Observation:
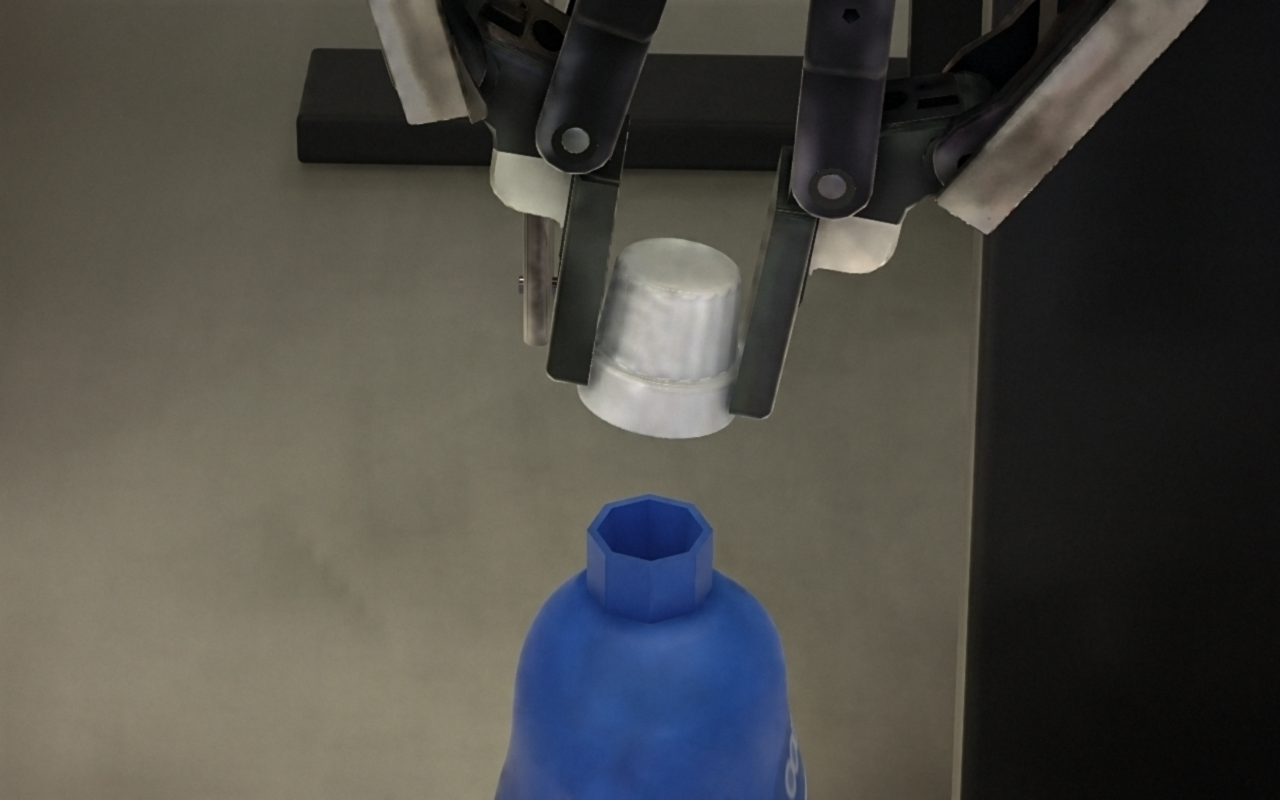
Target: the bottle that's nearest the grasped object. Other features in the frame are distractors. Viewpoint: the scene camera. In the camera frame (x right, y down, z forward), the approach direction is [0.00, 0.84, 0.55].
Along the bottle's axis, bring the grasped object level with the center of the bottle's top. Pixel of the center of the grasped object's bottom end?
(656, 535)
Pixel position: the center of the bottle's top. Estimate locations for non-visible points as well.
(649, 529)
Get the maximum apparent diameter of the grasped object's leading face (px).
161 px
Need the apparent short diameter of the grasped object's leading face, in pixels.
76 px
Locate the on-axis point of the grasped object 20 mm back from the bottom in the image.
(677, 285)
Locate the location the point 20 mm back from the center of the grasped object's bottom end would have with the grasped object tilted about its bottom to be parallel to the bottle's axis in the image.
(657, 288)
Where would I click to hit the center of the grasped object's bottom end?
(656, 400)
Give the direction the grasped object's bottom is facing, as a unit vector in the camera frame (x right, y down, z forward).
[-0.15, 0.87, 0.48]
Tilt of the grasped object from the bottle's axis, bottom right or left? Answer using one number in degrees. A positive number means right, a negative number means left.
-9
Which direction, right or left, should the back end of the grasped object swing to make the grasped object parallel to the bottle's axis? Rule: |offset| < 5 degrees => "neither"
left
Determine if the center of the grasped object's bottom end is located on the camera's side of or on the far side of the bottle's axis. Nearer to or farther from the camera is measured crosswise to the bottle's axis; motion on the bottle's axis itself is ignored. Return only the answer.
camera's side
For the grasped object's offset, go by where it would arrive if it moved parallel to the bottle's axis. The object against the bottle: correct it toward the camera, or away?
away
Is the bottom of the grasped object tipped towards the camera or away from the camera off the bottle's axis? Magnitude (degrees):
towards, 4 degrees
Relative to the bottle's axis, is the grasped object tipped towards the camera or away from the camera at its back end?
away
